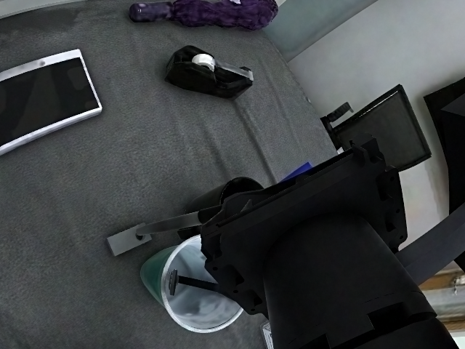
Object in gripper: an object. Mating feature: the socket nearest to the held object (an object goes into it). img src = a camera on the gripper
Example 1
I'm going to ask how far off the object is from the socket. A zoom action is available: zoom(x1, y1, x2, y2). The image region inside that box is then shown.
zoom(100, 180, 200, 280)
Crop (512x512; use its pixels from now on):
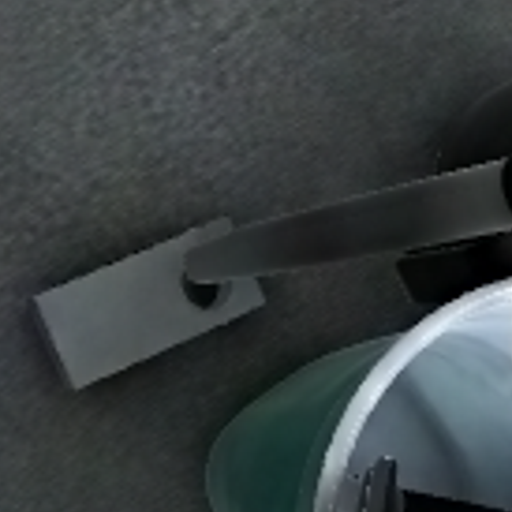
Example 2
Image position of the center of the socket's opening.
[207, 282]
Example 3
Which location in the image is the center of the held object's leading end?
[196, 265]
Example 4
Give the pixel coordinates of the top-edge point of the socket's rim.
[208, 254]
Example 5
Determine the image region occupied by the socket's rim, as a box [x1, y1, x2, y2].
[181, 254, 232, 309]
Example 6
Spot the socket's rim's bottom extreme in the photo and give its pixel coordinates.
[205, 309]
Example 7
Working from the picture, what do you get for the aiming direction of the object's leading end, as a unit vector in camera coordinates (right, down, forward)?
[-0.81, 0.31, 0.50]
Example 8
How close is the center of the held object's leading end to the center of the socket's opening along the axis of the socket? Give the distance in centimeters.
Unclear when looking along the axis: roughly 0.00 to 2.70 cm. A side view would settle it.
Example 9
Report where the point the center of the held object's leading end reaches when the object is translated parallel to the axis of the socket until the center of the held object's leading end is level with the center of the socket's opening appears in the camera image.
[186, 268]
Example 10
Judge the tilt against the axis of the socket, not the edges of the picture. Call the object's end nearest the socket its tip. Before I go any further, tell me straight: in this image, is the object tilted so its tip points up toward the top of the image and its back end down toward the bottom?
No
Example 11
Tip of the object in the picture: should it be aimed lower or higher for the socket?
higher
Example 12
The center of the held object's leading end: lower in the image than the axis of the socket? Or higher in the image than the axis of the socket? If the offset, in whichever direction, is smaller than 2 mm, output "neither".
Higher
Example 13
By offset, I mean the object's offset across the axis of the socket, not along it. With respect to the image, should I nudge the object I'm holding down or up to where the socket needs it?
down
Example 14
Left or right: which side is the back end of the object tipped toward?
Right
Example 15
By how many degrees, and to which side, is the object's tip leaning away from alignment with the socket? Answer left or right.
19 degrees, left
